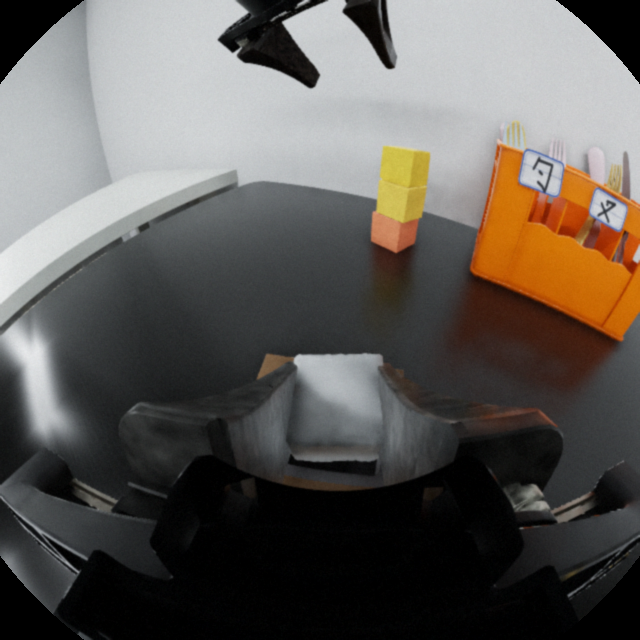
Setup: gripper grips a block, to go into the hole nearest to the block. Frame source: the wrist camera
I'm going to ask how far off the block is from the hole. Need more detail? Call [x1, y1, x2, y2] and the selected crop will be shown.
[210, 360, 410, 560]
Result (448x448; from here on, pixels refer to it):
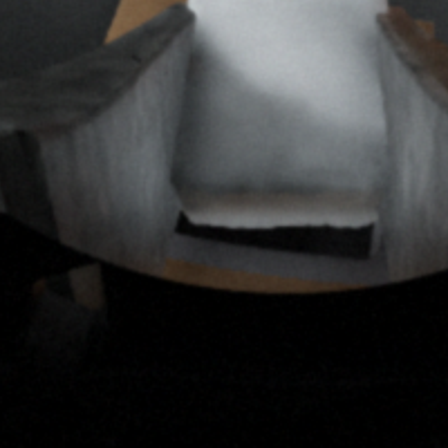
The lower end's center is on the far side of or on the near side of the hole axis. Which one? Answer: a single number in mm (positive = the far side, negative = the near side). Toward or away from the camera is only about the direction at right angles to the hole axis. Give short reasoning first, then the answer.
Lower end at (282, 139), hole at (283, 148)
Gap along the axis ≈ 2.0 mm
Pushed straight in, it lands at (281, 144)
Its miss has a component of 4.5 px to the far side
Scale that way ≈ 4.79 px/mm
Offset = 4.5 / 4.79 = 0.9 mm
=> 0.9
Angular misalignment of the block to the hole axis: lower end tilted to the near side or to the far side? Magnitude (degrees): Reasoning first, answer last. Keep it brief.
If it were straight, the block would be seen about 25° from end-on
It's seen about 19° from end-on
Its back end leans 25 - 19 = 6° to the near side, so its lower end points to the far side
=> far side, 6°
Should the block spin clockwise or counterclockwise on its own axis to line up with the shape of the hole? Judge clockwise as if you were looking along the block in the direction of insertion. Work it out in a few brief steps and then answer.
Across its lower end, its midline runs from (189, 137) to (375, 138)
Matched to the hole, that would run from (190, 125) to (375, 150)
So it's rolled about 8° counterclockwise
=> clockwise
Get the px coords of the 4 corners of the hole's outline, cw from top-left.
(202, 47), (393, 71), (380, 262), (153, 229)
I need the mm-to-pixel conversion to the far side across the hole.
4.8
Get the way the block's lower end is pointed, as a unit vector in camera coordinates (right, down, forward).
[0.05, 0.65, 0.76]
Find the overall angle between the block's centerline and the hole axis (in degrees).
6°
